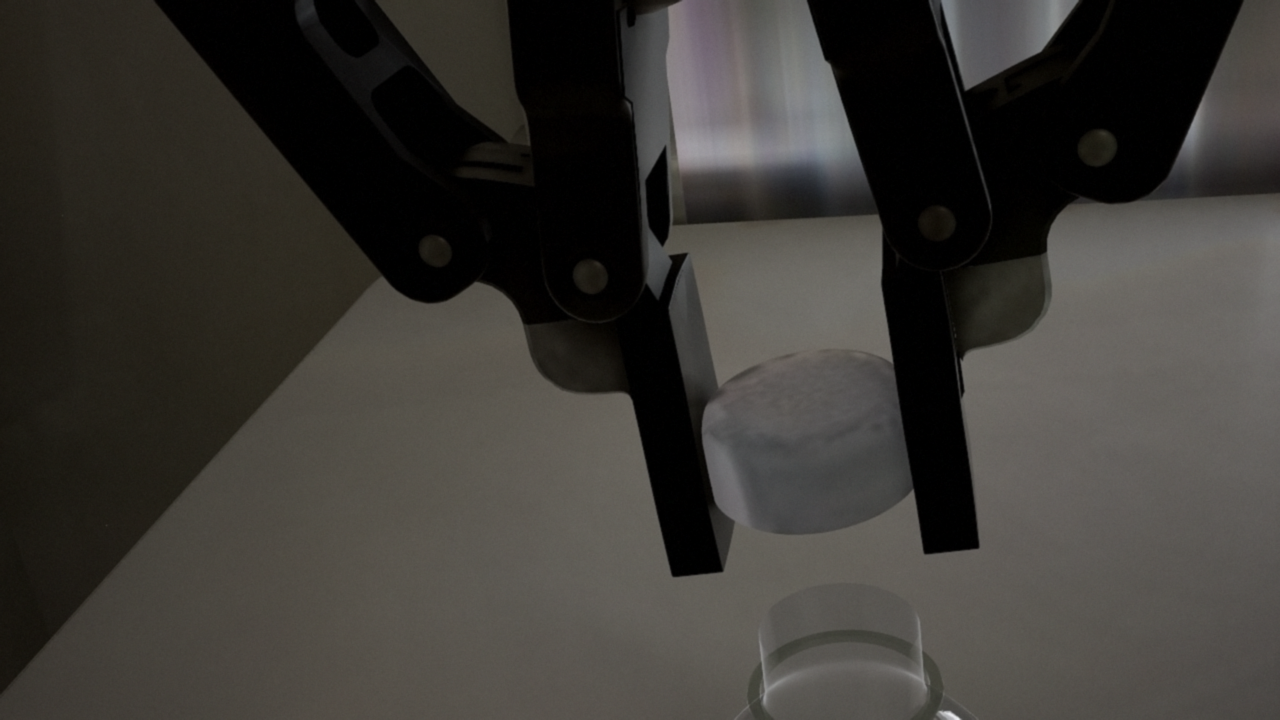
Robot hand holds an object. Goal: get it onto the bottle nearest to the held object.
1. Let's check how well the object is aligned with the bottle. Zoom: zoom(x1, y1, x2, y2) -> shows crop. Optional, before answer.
zoom(540, 200, 1060, 720)
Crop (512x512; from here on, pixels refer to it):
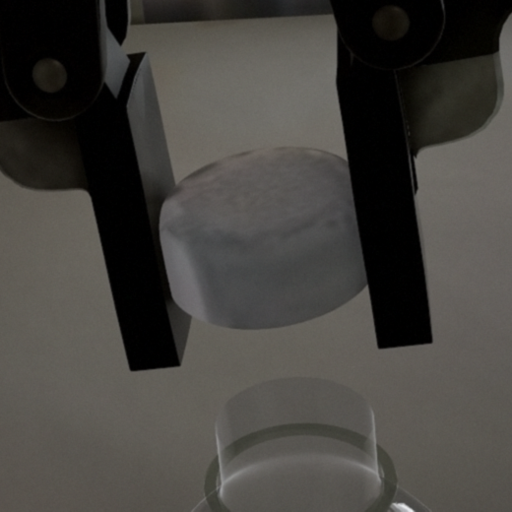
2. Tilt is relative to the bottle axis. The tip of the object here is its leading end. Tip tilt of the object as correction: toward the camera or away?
As correction, the tip should be tilted 3° toward the camera.
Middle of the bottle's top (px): [294, 421]
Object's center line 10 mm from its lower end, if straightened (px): [268, 201]
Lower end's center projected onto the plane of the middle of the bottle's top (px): [289, 431]
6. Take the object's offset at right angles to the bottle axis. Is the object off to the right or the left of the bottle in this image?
The left
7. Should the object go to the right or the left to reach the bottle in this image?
The right
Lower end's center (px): [274, 268]
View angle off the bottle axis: 55°
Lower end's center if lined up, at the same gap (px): [279, 259]
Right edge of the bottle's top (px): [374, 415]
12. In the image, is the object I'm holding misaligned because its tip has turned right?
Yes
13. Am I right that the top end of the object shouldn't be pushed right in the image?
No
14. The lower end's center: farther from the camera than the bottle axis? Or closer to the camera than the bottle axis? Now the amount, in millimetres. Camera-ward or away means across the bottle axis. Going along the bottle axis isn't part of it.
2.5 mm closer
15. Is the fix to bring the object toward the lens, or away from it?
Away from the lens, 2.5 mm.
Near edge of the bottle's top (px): [298, 469]
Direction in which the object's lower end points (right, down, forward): [0.22, 0.87, 0.45]
